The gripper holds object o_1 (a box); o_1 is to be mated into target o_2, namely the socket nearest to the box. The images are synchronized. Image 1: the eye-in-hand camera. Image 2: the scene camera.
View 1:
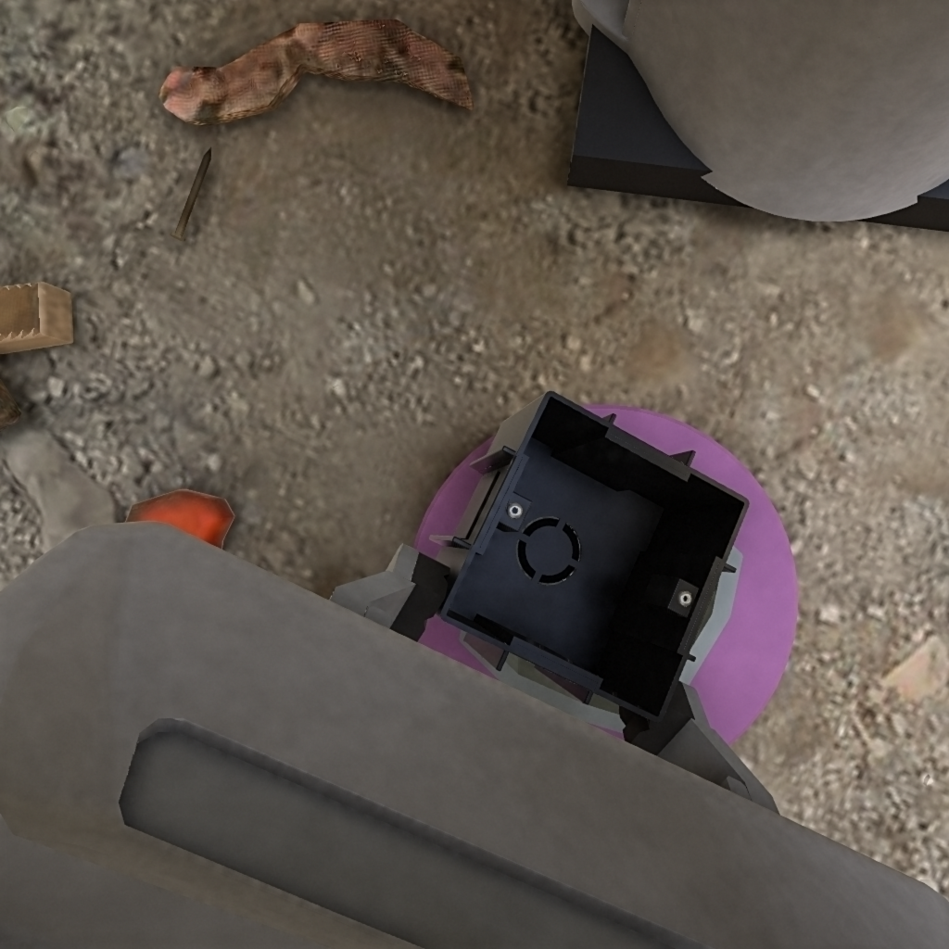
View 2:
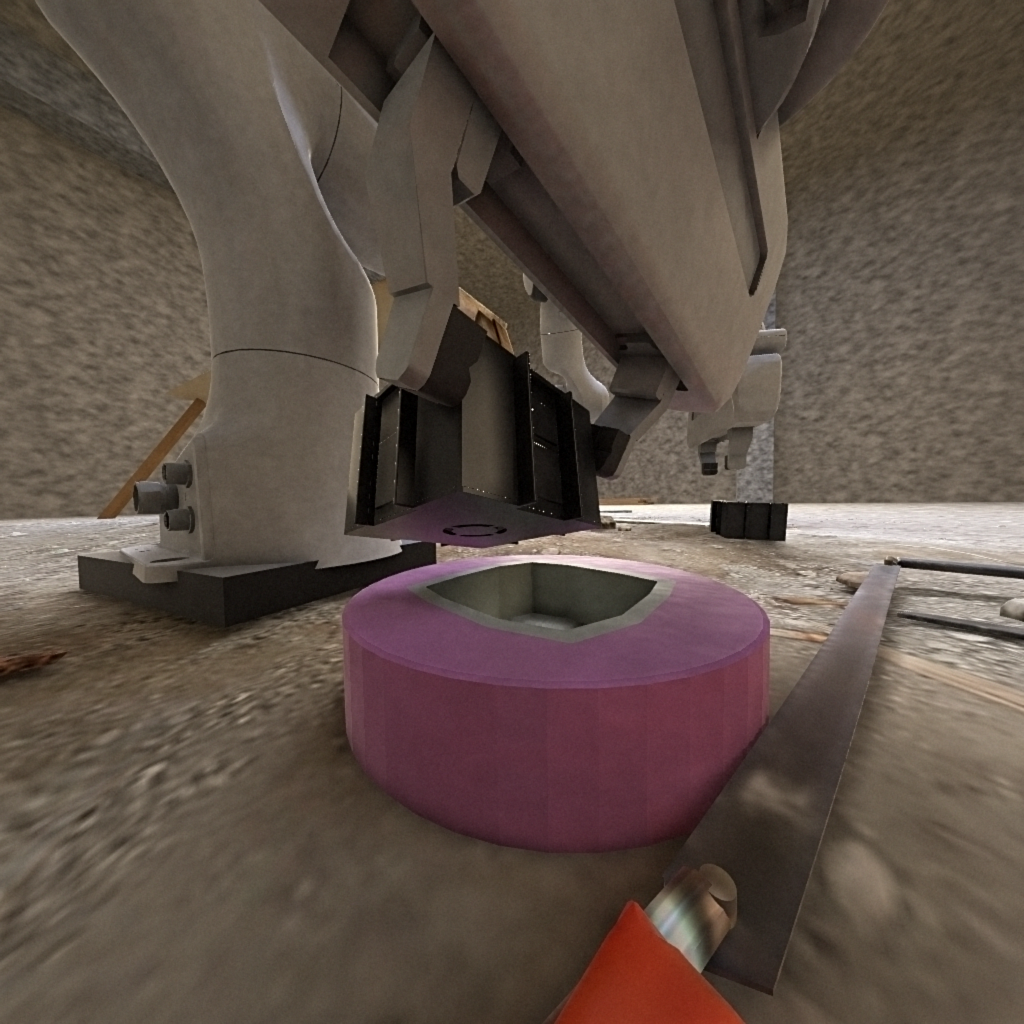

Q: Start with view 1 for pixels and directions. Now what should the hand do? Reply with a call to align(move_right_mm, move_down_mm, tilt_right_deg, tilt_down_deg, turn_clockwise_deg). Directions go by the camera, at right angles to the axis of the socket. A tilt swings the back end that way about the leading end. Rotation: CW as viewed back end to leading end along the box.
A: align(19.5, 20.0, -15, 6, 0)
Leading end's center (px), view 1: (547, 550)
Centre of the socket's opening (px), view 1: (599, 598)
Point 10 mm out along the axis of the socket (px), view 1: (603, 604)
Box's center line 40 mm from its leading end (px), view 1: (595, 554)
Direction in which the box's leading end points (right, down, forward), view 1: [-0.20, 0.09, 0.98]
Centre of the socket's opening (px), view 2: (542, 584)
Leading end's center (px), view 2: (475, 531)
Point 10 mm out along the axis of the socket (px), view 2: (542, 558)
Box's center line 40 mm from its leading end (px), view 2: (474, 426)
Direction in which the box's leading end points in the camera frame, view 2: [0.04, 0.97, -0.24]
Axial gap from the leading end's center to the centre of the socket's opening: 22.4 mm
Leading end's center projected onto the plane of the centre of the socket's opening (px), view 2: (476, 594)
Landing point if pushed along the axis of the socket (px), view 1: (544, 542)
